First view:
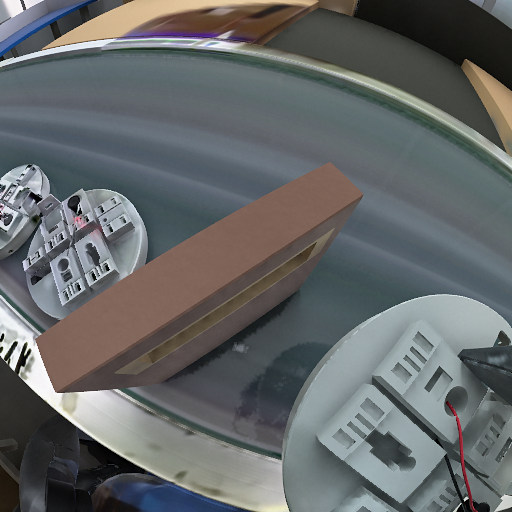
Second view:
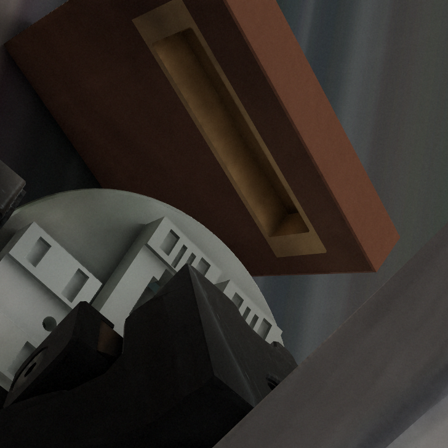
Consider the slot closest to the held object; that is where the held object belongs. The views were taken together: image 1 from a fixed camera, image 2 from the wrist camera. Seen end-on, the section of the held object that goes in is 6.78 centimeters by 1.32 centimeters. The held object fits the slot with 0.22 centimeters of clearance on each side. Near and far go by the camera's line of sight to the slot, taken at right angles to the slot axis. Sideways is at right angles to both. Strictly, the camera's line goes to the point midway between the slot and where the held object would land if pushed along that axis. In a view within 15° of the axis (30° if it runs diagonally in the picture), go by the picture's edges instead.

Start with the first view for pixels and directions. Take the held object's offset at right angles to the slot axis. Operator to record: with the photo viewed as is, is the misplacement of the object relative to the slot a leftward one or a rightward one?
Rightward

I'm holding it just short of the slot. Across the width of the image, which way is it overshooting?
To the right.

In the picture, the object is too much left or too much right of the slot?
Too much right

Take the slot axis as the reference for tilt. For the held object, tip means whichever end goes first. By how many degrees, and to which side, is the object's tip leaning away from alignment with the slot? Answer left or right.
8 degrees, left

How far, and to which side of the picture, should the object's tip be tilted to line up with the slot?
8° to the right

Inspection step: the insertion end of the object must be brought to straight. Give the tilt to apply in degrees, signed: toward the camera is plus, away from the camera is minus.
3°

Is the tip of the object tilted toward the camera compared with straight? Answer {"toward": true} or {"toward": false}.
{"toward": false}

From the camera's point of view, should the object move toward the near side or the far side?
Toward the far side.

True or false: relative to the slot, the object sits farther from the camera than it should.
False

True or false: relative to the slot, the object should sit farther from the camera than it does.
True
